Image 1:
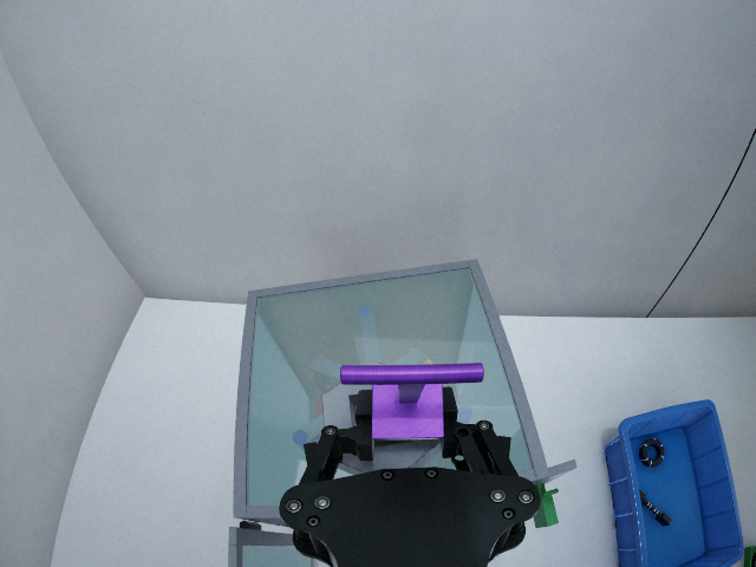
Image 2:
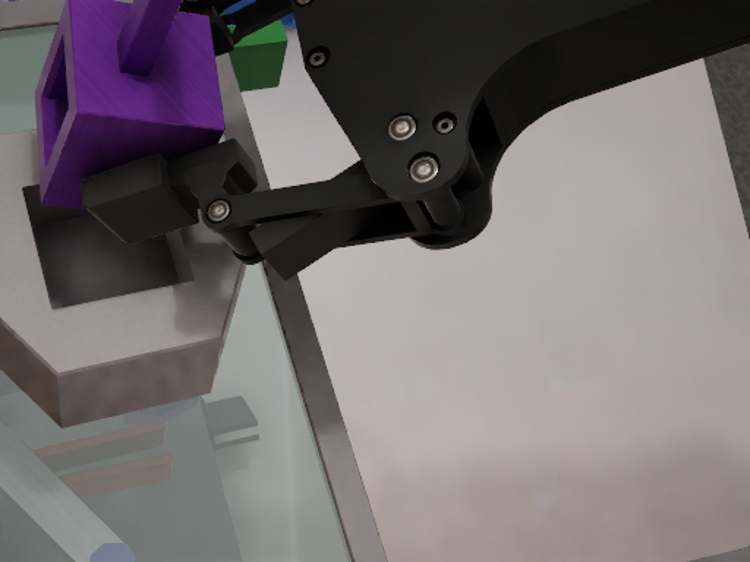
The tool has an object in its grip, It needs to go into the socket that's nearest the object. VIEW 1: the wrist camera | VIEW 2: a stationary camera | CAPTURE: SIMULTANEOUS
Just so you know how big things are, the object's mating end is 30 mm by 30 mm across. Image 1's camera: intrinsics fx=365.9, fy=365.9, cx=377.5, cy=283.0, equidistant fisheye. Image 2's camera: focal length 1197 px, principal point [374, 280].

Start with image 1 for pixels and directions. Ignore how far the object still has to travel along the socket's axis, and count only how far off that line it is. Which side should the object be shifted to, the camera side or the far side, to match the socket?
The far side, 2.1 mm.
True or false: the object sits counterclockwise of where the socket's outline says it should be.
False.
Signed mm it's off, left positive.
-13.5 mm
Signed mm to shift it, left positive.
13.5 mm
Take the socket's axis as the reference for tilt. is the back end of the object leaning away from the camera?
no
